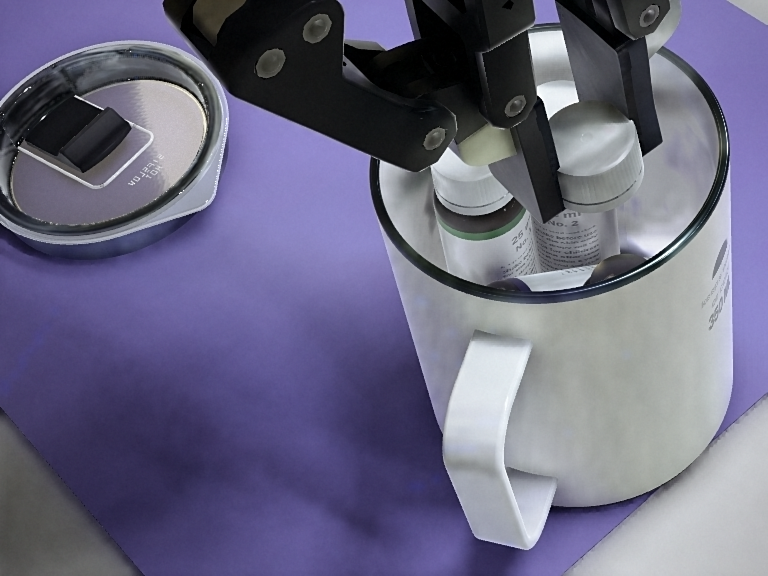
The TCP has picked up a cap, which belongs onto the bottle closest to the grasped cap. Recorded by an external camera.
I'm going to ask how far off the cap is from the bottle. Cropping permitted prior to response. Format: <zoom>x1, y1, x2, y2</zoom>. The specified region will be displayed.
<zoom>500, 100, 750, 350</zoom>
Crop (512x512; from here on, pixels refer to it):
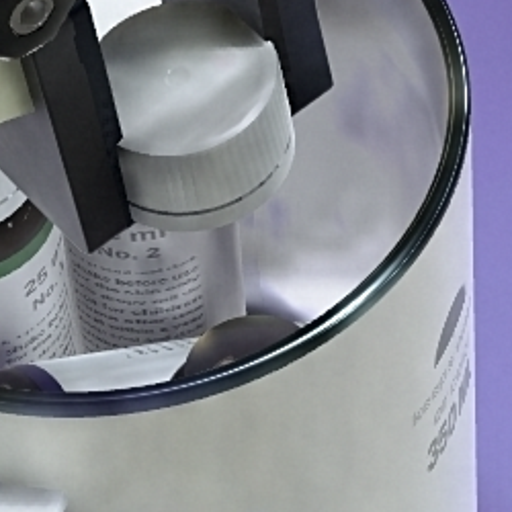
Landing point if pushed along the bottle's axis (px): [215, 333]
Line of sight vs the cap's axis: 38.2°
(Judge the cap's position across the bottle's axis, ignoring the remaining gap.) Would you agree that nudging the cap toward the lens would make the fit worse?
No
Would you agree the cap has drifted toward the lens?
No
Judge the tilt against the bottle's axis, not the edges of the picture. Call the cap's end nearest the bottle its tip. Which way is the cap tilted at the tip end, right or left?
Right
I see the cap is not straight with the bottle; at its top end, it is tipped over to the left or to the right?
It is tipped to the left.
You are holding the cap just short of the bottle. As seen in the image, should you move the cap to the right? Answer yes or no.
Yes
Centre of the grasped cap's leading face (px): [194, 153]
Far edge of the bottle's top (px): [247, 314]
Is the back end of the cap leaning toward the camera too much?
Yes
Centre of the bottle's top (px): [254, 370]
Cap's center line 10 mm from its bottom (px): [181, 95]
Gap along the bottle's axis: 32.8 mm
